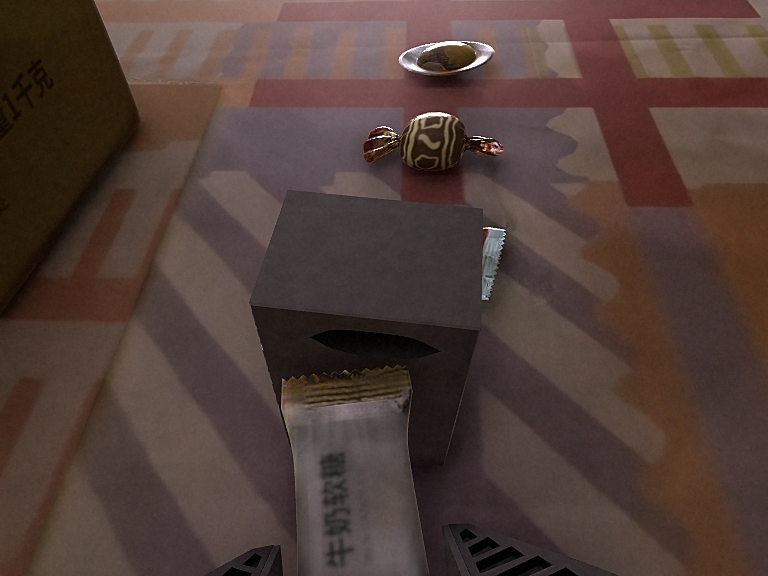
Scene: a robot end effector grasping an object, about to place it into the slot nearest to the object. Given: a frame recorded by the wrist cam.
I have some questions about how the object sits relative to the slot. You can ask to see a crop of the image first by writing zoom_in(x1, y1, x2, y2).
zoom_in(90, 156, 510, 576)
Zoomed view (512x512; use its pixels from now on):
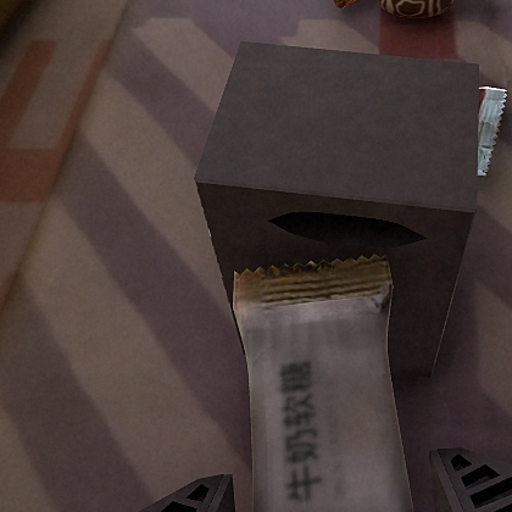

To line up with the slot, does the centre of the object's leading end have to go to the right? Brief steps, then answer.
Leading end at (311, 261), slot at (346, 230)
Gap along the axis ≈ 4.1 mm
Pushed straight in, it lands at (315, 240)
Its miss has a component of 29.6 px to the left
Scale that way ≈ 6.06 px/mm
Offset = 29.6 / 6.06 = 4.9 mm
Answer: yes

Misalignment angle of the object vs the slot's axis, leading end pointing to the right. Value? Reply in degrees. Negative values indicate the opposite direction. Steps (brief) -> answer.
Leading end at (311, 261)
30 mm back along its center line: (329, 454)
If it were straight, that would be at (274, 451)
The difference has a component of 54.6 px to the right
At about 7.29 px/mm, that's 54.6 / 7.29 = 7.5 mm
Its back end leans asin(7.5 / 30) = 14° that way, so its leading end points to the left
Answer: -14

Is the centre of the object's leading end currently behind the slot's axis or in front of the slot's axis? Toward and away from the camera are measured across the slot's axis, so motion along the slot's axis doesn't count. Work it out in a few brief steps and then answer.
Leading end at (311, 261), slot at (346, 230)
Gap along the axis ≈ 4.1 mm
Pushed straight in, it lands at (315, 240)
Its miss has a component of 14.8 px away from the viewer
Scale that way ≈ 3.24 px/mm
Offset = 14.8 / 3.24 = 4.6 mm
Answer: behind

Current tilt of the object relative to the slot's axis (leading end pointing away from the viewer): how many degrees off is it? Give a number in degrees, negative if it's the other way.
-1
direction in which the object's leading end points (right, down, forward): [-0.13, -0.80, 0.58]
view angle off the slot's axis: 57°
